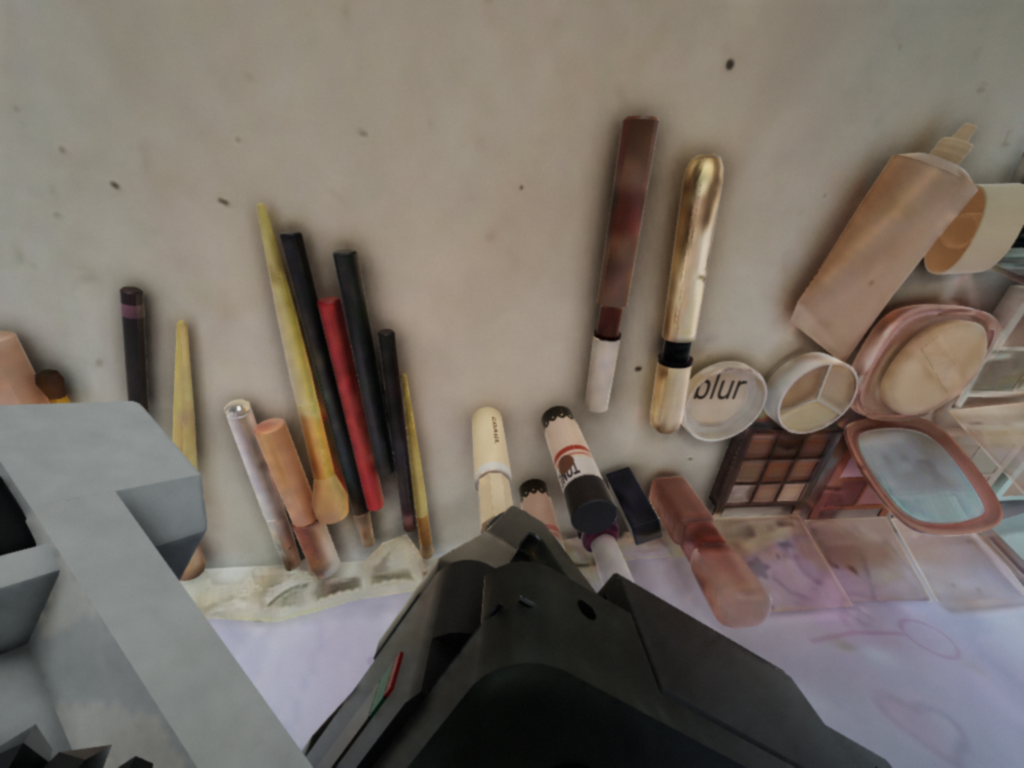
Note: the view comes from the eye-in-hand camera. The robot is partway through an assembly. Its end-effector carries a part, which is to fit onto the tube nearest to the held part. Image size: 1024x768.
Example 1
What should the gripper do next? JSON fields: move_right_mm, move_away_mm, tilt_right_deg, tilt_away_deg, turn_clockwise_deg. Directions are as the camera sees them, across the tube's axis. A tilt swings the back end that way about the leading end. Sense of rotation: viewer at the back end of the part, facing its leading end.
{"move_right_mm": -3.9, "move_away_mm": 4.9, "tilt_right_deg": -12, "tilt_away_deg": 1, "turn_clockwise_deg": 0}

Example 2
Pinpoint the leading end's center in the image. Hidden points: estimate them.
(508, 527)

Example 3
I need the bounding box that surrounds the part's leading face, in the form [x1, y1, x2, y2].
[484, 507, 531, 546]

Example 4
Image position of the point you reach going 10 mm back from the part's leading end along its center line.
(517, 547)

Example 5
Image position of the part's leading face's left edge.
(484, 535)

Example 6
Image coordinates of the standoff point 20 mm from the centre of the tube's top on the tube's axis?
(503, 573)

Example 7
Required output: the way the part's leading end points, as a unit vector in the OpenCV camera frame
[-0.32, -0.42, 0.85]

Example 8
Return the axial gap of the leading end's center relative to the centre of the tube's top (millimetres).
4.6

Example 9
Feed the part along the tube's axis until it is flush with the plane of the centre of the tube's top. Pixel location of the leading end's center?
(507, 518)

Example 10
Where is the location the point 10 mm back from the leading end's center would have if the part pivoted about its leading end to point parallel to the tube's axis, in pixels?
(511, 549)
